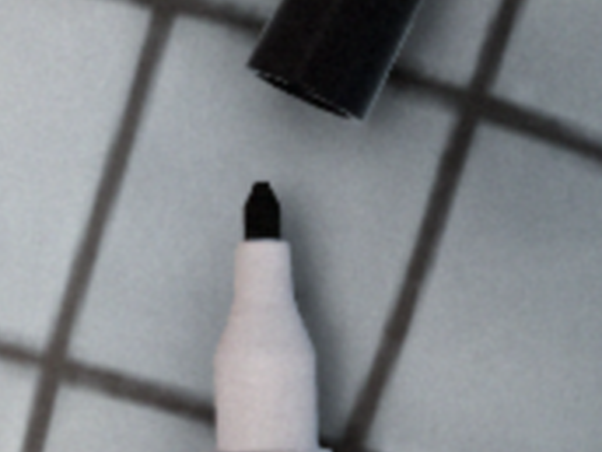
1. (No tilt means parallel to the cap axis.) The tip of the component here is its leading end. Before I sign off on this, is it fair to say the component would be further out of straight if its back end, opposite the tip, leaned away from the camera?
No
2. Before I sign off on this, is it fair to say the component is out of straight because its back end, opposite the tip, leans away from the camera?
No
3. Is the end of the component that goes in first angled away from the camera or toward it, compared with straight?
away
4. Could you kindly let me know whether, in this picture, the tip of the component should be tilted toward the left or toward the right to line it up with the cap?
The tip should be tilted toward the right.
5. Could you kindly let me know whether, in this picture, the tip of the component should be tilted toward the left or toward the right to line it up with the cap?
The tip should be tilted toward the right.
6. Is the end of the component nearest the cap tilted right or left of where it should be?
left
